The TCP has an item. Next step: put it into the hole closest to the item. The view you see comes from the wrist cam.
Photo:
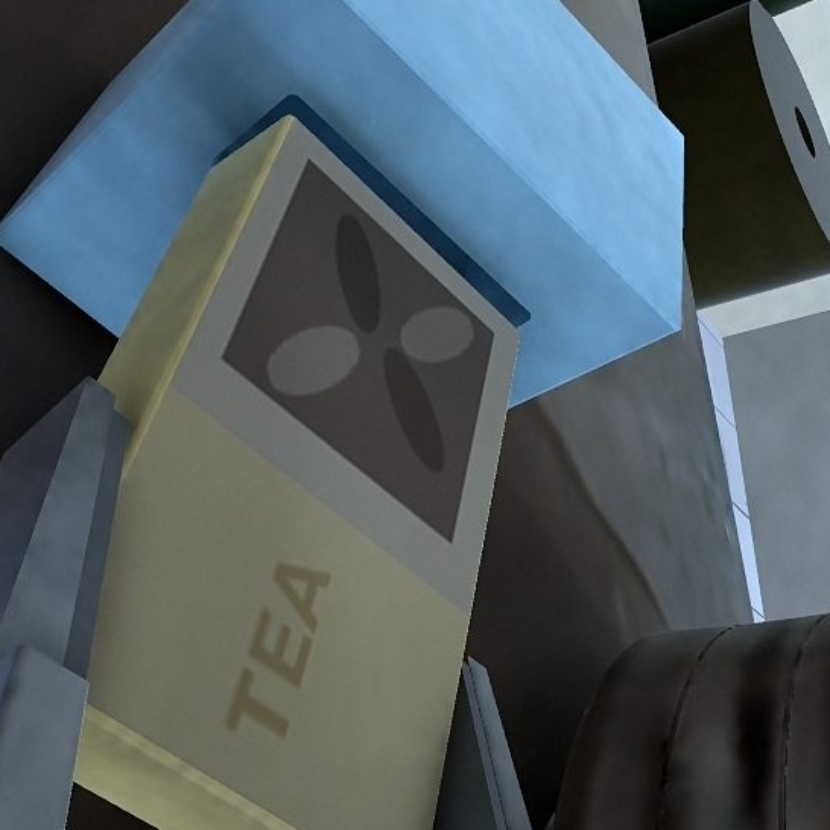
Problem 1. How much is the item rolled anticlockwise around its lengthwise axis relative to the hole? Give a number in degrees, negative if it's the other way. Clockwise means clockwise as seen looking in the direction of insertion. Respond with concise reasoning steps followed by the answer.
Across its leading end, its midline runs from [248, 139] to [477, 351]
Matched to the hole, that would run from [242, 143] to [484, 348]
So it's rolled about 3° clockwise
Final answer: -3

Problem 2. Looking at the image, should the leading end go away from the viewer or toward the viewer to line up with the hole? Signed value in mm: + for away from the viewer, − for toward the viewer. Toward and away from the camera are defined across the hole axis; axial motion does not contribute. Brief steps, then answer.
Leading end at [370, 251], hole at [373, 241]
Gap along the axis ≈ 7.7 mm
Pushed straight in, it lands at [380, 223]
Its miss has a component of 19.1 px toward the viewer
Scale that way ≈ 4.25 px/mm
Offset = 19.1 / 4.25 = 4.5 mm
Final answer: 4.5

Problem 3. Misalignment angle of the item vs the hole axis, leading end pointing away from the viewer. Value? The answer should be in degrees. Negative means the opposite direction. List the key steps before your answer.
If it were straight, the item would be seen about 43° from end-on
It's seen about 46° from end-on
Its tail end leans 46 - 43 = 3° away from the viewer, so its leading end points toward the viewer
Final answer: -3

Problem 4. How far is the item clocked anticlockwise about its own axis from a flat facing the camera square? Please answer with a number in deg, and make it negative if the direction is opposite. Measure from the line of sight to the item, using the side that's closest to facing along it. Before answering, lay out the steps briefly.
Across its leading end, its midline runs from [248, 139] to [477, 351]
Square to the camera, that would run from [210, 198] to [531, 306]
So it's rolled about 33° clockwise
Final answer: -33

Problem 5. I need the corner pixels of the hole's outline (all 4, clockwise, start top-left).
[207, 163], [293, 90], [536, 318], [440, 367]

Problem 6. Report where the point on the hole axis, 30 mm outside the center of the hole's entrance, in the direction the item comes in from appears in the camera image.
[330, 362]

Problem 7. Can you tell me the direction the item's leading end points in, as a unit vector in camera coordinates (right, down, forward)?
[0.26, -0.68, 0.68]

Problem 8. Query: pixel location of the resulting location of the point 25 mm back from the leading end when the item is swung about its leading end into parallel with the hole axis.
[332, 356]

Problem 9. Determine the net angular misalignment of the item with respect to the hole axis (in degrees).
4°
